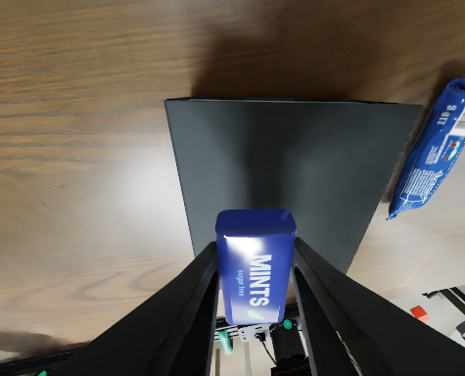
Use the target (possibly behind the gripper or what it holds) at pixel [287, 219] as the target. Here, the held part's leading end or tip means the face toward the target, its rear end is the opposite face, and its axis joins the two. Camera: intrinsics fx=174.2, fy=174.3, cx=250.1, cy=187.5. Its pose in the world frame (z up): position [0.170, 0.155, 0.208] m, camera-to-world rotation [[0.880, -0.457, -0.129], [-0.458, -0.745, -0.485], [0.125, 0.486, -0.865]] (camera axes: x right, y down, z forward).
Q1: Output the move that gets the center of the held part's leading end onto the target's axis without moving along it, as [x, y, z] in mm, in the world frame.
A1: [29.8, -28.5, 0.0]
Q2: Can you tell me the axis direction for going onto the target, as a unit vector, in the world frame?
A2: [0.00, 0.00, -1.00]
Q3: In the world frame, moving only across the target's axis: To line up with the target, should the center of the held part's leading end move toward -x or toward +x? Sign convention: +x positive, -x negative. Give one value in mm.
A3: 30
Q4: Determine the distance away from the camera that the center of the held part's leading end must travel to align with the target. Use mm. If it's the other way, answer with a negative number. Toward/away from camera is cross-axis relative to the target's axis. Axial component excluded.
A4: 23
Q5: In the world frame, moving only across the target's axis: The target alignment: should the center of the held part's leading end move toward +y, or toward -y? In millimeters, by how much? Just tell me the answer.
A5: 29 mm -y
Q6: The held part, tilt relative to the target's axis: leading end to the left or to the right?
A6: right
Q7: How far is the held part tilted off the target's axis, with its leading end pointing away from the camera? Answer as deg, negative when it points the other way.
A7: 4
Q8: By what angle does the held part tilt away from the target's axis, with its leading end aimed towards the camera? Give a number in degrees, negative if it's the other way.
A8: -4
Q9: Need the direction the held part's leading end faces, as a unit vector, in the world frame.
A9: [0.05, -0.08, -1.00]
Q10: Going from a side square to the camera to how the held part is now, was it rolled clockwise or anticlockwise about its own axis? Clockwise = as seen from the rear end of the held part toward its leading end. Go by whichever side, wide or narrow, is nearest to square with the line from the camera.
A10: clockwise
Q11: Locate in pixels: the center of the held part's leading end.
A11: (253, 256)
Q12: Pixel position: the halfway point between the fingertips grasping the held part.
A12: (254, 246)
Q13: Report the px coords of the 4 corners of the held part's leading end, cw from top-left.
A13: (222, 208), (285, 207), (276, 291), (229, 293)
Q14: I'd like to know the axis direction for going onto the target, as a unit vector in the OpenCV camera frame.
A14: [-0.13, -0.49, 0.86]
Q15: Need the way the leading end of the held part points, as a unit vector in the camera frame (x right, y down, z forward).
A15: [-0.04, -0.45, 0.89]
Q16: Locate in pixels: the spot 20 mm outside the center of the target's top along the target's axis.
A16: (294, 234)
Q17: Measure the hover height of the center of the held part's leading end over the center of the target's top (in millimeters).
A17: 47
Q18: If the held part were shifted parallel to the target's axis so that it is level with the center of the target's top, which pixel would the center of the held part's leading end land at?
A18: (246, 213)
